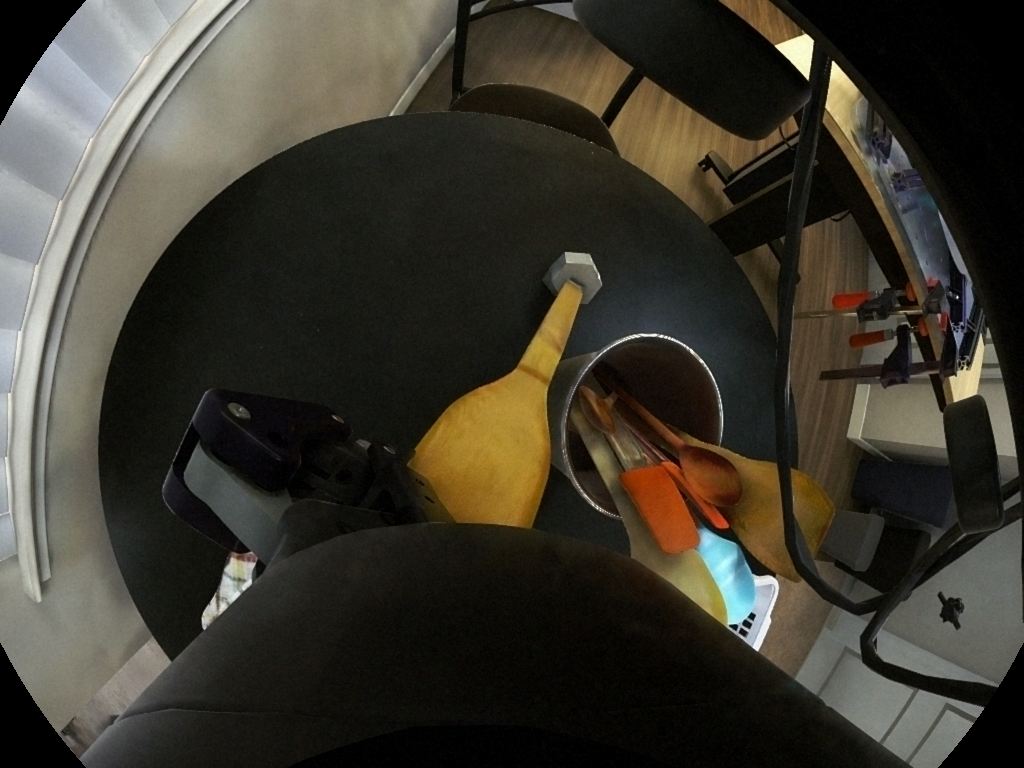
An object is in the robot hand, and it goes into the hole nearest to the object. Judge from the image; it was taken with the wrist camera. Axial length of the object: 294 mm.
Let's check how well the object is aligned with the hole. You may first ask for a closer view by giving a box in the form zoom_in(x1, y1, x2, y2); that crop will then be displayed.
zoom_in(530, 250, 630, 350)
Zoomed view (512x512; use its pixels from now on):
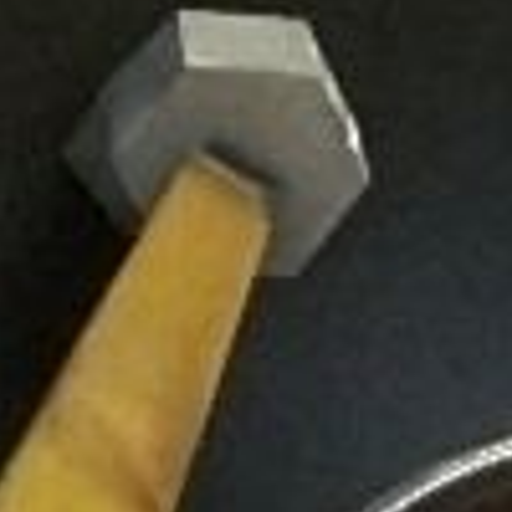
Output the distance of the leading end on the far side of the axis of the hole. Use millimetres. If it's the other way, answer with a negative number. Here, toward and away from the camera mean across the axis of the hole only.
2.4
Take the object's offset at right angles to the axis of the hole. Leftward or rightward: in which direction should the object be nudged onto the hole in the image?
Rightward
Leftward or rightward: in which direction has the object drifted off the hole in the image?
Leftward
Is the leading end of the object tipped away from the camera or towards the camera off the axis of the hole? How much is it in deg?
7° away
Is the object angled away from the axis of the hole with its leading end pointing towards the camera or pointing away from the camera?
away
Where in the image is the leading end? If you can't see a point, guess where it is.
(226, 193)
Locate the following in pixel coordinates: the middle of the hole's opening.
(241, 173)
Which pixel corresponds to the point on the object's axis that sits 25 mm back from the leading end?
(204, 238)
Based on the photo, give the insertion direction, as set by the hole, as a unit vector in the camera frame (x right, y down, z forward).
[0.08, -0.62, 0.78]
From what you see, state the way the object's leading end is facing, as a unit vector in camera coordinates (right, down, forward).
[0.30, -0.53, 0.79]
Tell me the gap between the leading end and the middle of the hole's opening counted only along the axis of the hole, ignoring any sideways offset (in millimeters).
2.7
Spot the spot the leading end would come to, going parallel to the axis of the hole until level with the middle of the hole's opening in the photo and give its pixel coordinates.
(225, 187)
